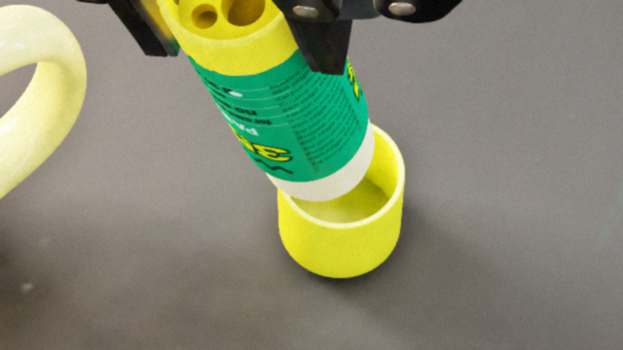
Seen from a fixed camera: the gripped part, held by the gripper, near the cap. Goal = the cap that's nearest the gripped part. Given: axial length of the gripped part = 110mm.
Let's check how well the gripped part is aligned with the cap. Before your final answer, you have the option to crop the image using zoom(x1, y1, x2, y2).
zoom(150, 0, 500, 350)
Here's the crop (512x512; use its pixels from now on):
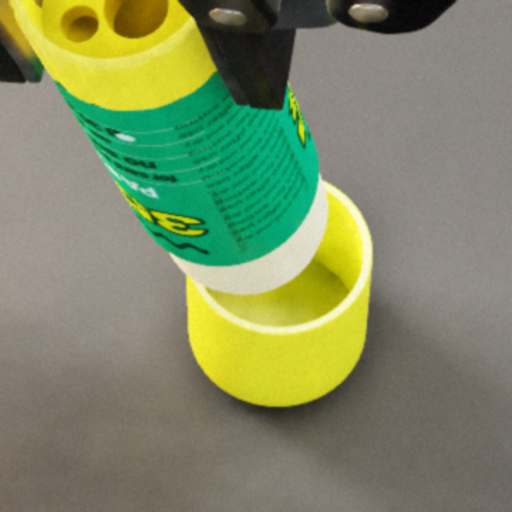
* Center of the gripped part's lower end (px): [249, 222]
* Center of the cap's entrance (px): [278, 251]
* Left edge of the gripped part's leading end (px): [173, 225]
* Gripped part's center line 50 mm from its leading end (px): [193, 117]
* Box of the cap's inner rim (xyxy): [194, 178, 362, 326]
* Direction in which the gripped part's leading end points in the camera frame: [0.17, 0.30, 0.94]
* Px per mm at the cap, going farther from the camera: 5.4
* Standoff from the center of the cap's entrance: 11.2 mm
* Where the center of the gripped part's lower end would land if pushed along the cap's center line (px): [249, 255]
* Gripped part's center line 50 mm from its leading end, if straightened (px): [249, 61]
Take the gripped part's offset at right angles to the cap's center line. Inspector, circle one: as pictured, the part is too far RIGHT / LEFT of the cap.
Left
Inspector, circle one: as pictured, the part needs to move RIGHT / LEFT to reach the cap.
Right
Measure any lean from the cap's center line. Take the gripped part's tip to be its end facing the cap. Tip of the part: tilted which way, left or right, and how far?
9° to the right
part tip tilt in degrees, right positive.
9
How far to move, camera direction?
0.8 mm away from the camera.
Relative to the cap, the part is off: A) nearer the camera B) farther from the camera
A
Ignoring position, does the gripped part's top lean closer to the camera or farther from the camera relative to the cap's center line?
Closer
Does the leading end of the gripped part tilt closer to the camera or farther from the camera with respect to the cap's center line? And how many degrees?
Farther, 10 degrees
